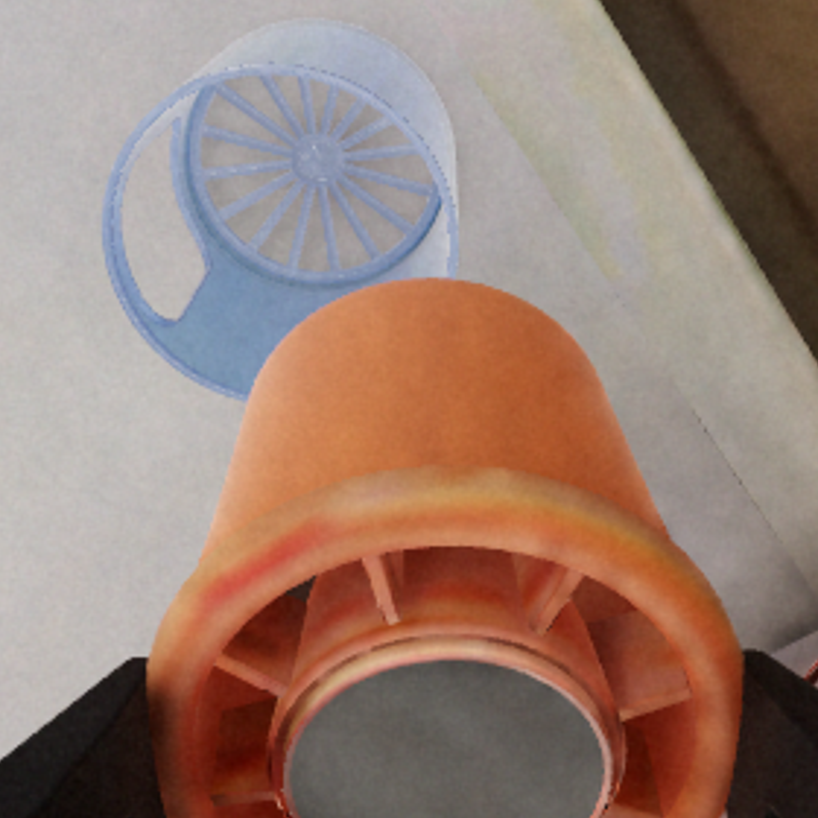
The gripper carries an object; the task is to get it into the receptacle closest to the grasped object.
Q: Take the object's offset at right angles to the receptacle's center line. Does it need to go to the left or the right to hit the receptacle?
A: left
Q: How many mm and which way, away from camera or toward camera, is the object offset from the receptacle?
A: 10 mm away from the camera.
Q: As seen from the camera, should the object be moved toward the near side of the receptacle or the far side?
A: near
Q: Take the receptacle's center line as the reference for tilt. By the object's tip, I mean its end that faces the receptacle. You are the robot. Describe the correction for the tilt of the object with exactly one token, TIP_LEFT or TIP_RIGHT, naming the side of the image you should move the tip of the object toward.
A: TIP_RIGHT
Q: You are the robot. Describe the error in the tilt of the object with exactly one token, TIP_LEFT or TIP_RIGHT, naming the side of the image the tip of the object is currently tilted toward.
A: TIP_LEFT
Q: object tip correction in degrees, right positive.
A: 3.9
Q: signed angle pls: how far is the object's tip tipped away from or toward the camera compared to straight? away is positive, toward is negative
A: -2.0°
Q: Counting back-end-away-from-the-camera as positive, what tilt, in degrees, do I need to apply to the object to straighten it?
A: -2.0 degrees
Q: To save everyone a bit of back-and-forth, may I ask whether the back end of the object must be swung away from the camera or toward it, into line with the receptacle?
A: Toward
